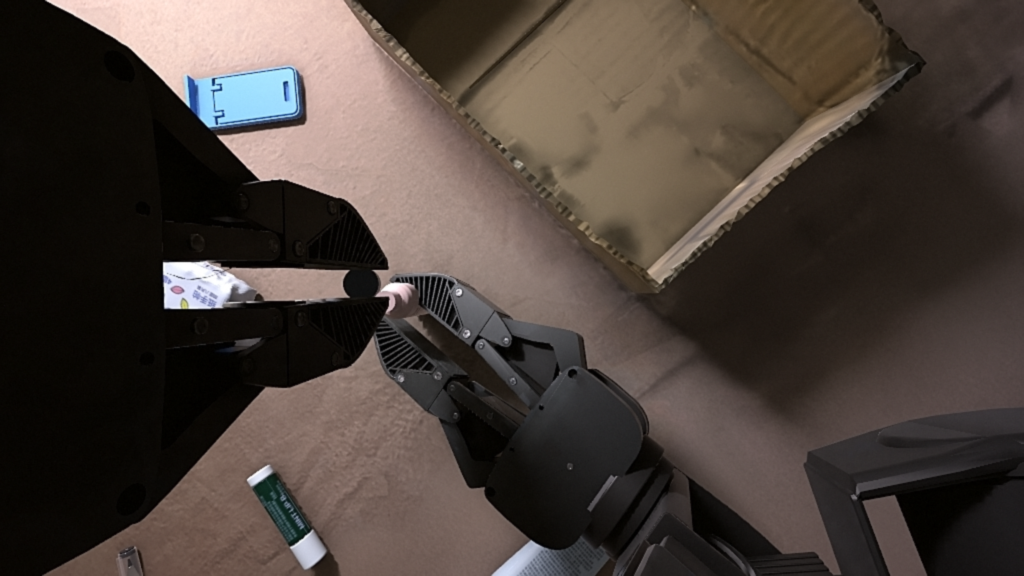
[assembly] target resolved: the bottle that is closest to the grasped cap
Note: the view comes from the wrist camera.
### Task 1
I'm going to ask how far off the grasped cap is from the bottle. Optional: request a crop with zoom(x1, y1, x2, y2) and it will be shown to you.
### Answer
zoom(320, 240, 420, 340)
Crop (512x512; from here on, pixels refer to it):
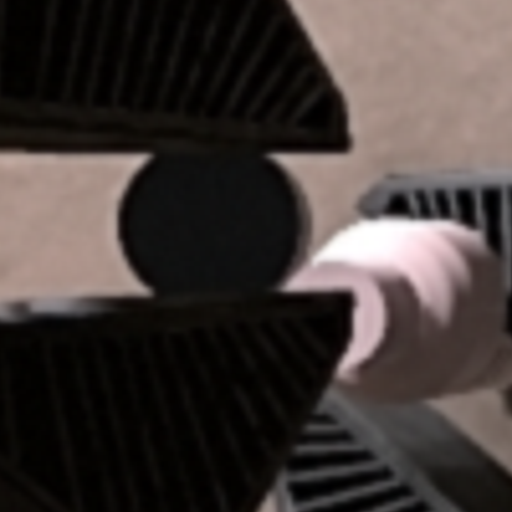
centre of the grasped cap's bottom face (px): [228, 226]
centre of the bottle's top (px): [331, 315]
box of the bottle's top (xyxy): [277, 259, 385, 371]
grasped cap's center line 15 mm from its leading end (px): [207, 224]
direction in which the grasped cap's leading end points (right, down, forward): [-0.22, 0.00, 0.98]
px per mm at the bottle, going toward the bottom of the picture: 9.7
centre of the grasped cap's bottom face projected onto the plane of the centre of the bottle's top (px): [316, 229]
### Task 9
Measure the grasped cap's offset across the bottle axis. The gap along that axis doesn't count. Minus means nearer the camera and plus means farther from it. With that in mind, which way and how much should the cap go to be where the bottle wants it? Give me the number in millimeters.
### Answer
-1.5 mm
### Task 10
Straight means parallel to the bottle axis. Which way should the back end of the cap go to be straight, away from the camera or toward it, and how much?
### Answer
Away from the camera, 17 degrees.
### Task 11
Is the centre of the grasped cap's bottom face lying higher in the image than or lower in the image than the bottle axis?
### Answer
higher
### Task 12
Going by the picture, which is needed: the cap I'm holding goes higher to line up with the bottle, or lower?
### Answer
lower
